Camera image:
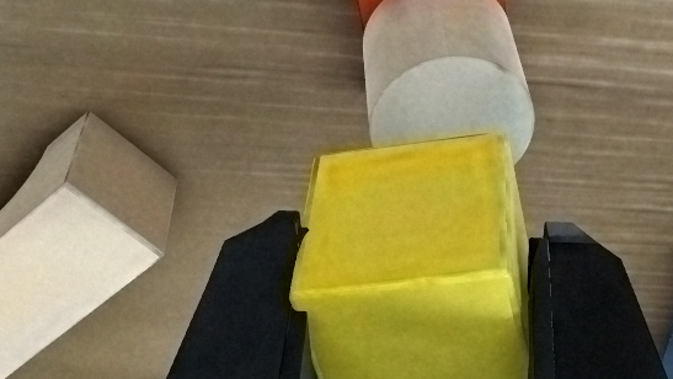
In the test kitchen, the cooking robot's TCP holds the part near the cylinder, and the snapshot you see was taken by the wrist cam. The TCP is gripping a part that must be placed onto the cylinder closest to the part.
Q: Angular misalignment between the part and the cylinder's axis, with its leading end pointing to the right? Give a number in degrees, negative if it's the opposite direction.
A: 7

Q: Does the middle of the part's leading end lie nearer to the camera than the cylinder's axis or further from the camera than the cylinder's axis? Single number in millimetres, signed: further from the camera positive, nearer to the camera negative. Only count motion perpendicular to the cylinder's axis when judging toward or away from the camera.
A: -3.9

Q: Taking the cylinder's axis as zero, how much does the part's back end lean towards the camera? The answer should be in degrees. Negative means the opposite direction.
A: -1

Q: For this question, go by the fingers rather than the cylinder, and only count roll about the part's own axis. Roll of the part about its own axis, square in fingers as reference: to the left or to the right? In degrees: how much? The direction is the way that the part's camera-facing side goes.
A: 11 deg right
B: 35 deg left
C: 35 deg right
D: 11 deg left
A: D

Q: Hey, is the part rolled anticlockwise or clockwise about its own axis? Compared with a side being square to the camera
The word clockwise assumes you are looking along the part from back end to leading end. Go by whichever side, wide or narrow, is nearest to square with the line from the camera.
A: Anticlockwise

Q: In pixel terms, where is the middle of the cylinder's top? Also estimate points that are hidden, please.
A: [452, 128]

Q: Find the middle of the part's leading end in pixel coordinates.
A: [426, 214]

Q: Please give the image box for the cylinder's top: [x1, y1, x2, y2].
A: [370, 56, 534, 193]

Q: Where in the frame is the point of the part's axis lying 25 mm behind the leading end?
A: [421, 338]

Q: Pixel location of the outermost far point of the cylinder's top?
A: [462, 192]

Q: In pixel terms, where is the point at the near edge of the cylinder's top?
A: [442, 57]

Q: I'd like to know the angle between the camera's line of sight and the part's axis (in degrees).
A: 42 deg

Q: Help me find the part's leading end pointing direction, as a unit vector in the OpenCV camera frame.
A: [0.08, -0.54, 0.84]

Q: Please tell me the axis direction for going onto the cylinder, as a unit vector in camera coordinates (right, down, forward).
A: [-0.04, -0.52, 0.86]

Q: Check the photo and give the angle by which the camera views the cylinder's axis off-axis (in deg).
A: 36 deg

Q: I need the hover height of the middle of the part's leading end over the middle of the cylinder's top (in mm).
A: 26.7 mm

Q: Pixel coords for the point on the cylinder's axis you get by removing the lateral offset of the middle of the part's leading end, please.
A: [471, 226]

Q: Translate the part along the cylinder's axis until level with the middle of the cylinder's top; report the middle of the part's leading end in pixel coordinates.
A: [413, 116]

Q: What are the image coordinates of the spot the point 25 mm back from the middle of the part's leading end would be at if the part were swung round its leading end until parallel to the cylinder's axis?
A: [443, 333]
